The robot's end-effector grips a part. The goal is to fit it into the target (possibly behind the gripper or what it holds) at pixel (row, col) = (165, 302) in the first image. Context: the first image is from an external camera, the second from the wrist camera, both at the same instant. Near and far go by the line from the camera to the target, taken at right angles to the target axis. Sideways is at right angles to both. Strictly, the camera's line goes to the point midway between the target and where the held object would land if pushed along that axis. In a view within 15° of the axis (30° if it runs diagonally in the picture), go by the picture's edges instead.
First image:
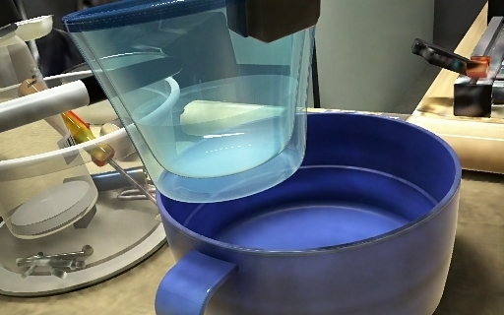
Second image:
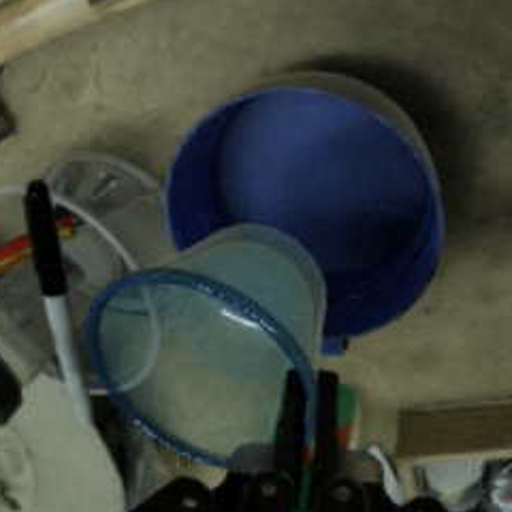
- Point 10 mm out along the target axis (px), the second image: (291, 242)
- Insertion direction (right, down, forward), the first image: [0.13, 0.90, 0.42]
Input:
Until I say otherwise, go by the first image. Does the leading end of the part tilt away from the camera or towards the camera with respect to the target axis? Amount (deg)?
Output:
Towards, 5 deg
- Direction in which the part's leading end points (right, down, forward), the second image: [0.34, -0.55, 0.77]
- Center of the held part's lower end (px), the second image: (262, 281)
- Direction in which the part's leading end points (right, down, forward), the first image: [0.18, 0.92, 0.34]
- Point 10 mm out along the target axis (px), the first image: (300, 139)
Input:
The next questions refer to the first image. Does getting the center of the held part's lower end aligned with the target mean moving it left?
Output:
No
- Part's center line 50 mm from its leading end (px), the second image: (207, 363)
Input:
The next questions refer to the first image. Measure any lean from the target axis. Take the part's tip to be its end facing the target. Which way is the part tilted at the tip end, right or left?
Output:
Right
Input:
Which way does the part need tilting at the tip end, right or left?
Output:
Left
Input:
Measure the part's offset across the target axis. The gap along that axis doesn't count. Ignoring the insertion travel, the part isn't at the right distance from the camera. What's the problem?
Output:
It's too close to the camera.
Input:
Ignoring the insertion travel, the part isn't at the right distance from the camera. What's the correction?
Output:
Move it farther from the camera.
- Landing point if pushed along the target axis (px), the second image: (265, 276)
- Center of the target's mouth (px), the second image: (297, 229)
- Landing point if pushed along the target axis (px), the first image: (232, 181)
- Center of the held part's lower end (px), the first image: (230, 172)
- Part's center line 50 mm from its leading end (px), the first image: (199, 27)
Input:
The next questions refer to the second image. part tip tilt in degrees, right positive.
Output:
5
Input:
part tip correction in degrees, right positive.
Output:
-5
